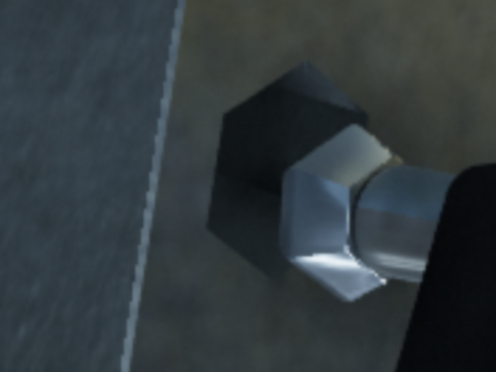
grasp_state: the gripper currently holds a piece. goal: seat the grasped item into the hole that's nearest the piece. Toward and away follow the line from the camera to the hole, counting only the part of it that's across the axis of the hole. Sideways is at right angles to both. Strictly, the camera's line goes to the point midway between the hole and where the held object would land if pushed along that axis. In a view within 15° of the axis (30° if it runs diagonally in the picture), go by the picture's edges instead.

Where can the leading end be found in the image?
(323, 207)
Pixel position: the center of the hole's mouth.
(290, 170)
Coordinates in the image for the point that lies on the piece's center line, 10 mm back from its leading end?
(414, 224)
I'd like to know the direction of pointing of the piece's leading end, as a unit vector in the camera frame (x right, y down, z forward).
[-0.62, 0.06, 0.78]
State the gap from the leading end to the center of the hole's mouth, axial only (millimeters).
7
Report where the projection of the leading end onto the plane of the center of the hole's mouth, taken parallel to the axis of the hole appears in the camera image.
(261, 185)
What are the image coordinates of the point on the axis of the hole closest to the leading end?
(352, 191)
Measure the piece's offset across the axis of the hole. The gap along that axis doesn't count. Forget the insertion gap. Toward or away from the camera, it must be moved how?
Away from the camera
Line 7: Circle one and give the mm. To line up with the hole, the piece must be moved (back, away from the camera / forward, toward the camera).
Back, away from the camera, 2 mm
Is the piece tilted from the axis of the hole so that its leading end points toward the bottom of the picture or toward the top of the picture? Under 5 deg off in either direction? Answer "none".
Down
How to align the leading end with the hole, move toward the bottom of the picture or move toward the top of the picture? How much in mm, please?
2 mm up
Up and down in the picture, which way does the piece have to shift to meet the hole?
Up
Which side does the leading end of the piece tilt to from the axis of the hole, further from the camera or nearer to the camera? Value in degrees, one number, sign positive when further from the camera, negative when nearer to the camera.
8
